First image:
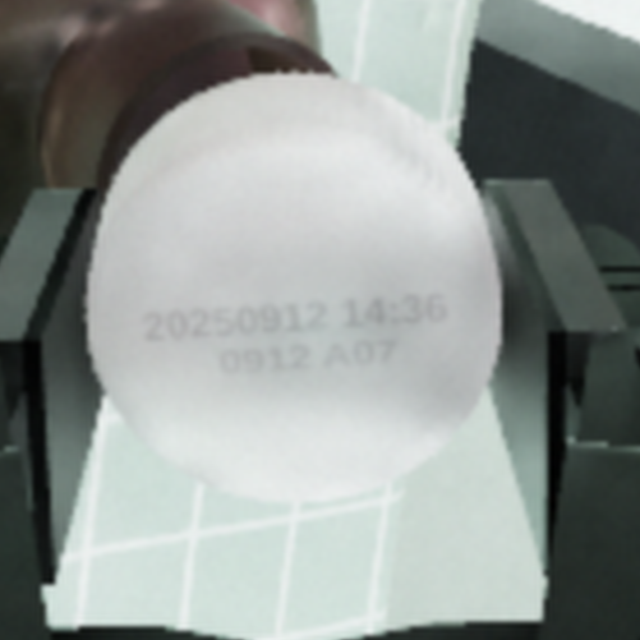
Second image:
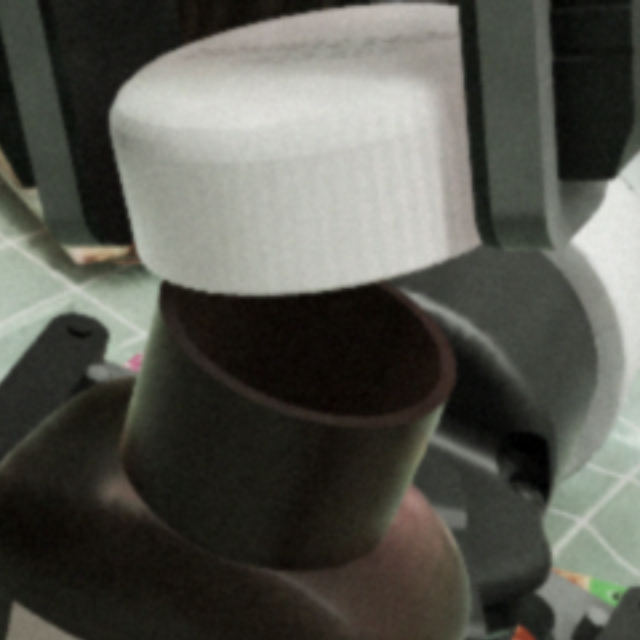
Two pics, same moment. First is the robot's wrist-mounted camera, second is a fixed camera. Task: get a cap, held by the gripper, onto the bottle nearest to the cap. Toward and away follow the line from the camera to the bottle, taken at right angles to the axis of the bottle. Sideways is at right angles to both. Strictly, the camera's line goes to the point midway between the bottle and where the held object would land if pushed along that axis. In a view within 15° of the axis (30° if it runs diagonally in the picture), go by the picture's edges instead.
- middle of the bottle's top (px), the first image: (234, 175)
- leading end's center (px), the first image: (292, 251)
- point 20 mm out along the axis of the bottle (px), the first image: (315, 242)
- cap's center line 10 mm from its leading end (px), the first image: (293, 300)
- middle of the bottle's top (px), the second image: (310, 327)
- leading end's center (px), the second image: (335, 212)
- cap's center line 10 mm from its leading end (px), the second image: (319, 117)
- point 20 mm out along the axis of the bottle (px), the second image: (363, 171)
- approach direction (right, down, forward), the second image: [-0.29, 0.74, 0.61]
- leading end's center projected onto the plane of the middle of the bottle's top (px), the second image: (295, 334)
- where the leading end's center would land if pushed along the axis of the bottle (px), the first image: (230, 198)
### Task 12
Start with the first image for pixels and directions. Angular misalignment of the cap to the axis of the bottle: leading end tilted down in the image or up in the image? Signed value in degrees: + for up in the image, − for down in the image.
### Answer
21
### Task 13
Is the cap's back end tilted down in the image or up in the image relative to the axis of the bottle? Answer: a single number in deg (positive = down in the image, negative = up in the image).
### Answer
21
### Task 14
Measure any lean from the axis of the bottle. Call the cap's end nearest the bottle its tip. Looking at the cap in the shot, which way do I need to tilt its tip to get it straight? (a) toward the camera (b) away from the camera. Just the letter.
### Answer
a
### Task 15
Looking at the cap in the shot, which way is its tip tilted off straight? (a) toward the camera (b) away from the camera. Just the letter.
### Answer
b
